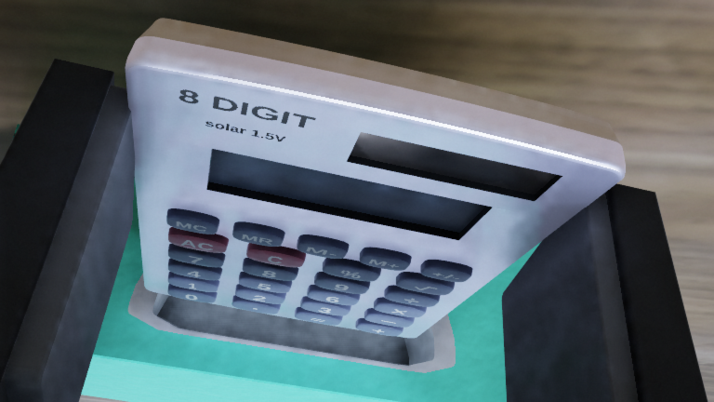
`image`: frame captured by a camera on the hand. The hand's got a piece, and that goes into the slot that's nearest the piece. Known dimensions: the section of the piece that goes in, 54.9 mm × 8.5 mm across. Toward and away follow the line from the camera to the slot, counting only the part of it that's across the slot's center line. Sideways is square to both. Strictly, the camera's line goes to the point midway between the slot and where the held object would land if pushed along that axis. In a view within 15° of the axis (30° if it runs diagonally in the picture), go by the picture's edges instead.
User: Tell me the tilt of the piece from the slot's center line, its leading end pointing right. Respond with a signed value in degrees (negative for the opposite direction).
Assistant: 0
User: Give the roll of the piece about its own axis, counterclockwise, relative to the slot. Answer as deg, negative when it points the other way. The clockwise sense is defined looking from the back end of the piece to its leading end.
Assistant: -1
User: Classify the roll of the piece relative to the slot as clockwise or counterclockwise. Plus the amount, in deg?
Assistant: 1 degree clockwise
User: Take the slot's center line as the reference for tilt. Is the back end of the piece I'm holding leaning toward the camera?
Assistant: Yes.
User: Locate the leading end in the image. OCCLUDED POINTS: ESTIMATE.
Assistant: (284, 302)
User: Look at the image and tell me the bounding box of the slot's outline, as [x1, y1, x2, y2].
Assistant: [152, 268, 434, 363]
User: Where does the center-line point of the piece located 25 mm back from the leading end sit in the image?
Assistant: (303, 266)
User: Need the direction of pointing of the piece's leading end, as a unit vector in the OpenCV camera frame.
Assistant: [-0.22, 0.37, 0.90]
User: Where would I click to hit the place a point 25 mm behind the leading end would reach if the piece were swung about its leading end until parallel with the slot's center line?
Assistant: (307, 259)
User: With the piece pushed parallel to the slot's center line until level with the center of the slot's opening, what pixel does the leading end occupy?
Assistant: (281, 309)
